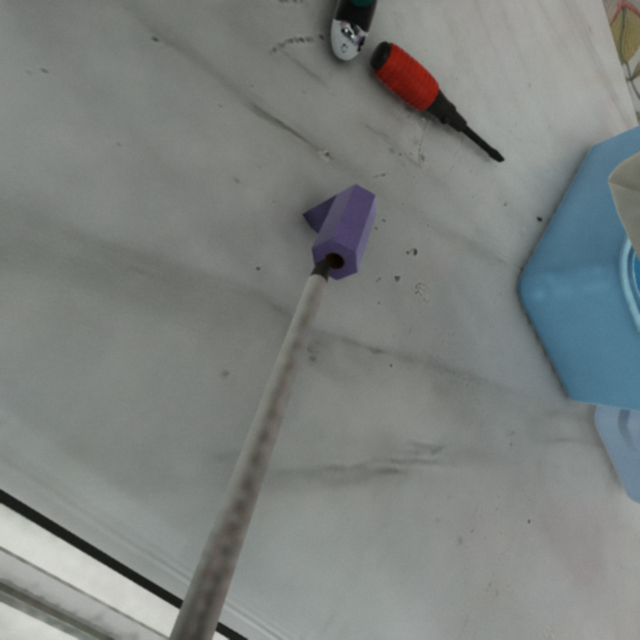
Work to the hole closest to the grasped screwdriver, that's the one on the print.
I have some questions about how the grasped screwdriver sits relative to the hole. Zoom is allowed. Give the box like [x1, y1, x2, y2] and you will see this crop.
[270, 200, 380, 310]
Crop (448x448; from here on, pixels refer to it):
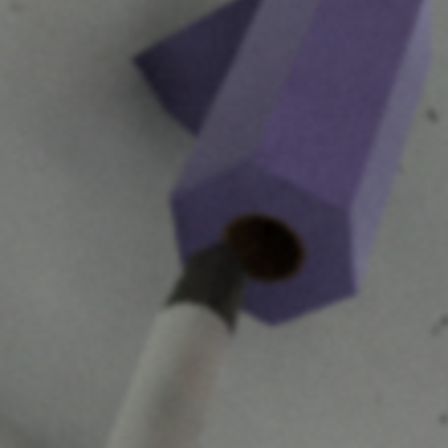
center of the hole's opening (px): [262, 248]
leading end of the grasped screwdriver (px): [224, 245]

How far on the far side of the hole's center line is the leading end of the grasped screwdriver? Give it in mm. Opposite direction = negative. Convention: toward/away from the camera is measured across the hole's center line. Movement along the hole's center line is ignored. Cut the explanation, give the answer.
-2.8

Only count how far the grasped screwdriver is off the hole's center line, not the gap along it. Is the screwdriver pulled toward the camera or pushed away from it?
pulled
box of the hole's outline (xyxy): [225, 217, 300, 278]
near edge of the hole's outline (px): [274, 220]
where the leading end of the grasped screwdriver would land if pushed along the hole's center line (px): [238, 210]
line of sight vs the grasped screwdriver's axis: 36°

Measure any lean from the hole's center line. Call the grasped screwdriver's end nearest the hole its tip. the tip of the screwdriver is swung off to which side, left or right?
left

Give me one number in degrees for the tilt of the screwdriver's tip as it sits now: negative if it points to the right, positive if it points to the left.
+2°

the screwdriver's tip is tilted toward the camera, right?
no
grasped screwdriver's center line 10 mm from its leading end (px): [198, 319]
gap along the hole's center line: 4.5 mm
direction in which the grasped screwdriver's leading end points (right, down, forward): [0.21, -0.68, 0.70]
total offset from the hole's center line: 4.2 mm
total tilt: 6°
